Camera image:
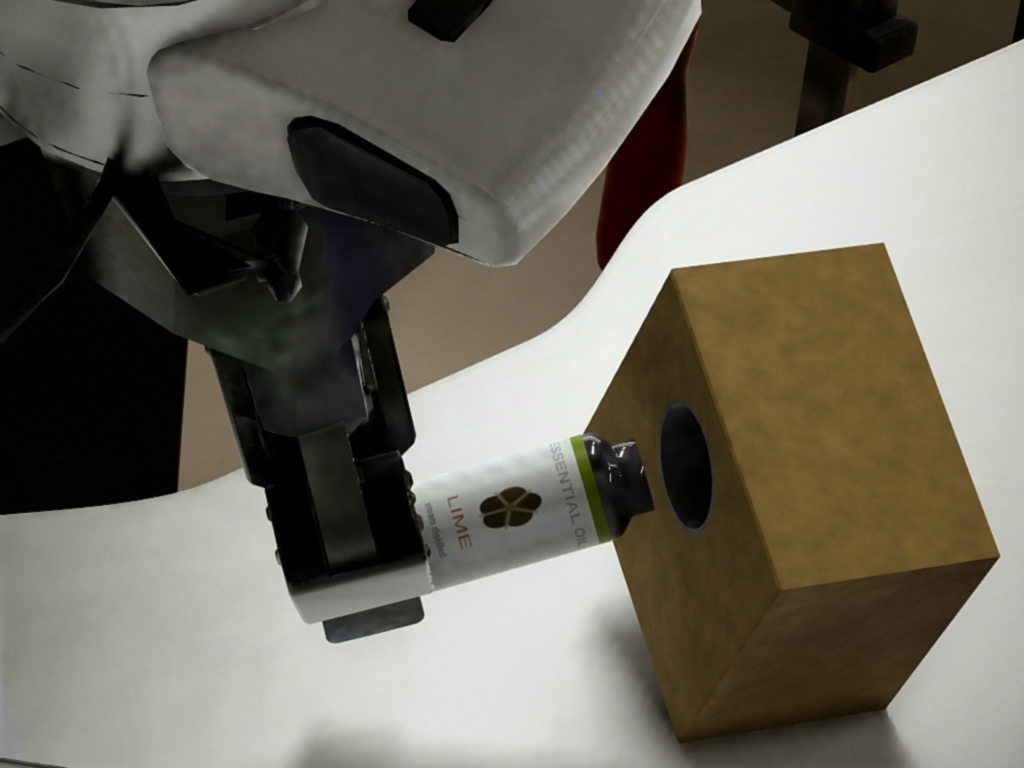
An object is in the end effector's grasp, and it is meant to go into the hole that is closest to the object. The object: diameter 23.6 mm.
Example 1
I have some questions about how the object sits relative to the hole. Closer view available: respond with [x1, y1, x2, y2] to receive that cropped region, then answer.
[330, 290, 730, 690]
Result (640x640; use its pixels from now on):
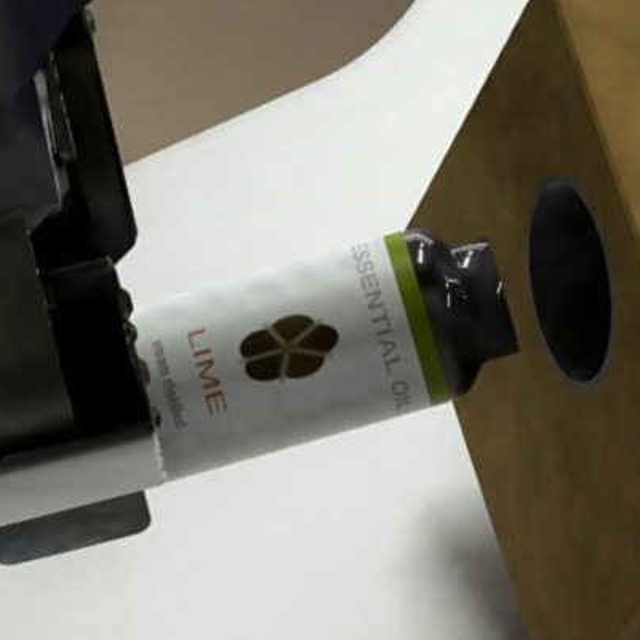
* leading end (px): (503, 294)
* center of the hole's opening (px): (569, 282)
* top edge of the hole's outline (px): (555, 182)
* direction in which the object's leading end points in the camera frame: [0.96, -0.27, 0.00]
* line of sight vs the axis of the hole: 67 degrees
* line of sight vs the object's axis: 88 degrees
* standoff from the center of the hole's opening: 9 mm
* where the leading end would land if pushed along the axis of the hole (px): (568, 285)
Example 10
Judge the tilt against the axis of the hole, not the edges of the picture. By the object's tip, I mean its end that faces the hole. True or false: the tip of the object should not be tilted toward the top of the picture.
True
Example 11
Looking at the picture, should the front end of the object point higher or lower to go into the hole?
lower
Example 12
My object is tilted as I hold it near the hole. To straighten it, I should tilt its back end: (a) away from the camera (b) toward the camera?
b
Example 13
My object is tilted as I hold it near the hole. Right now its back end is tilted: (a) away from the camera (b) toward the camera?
a
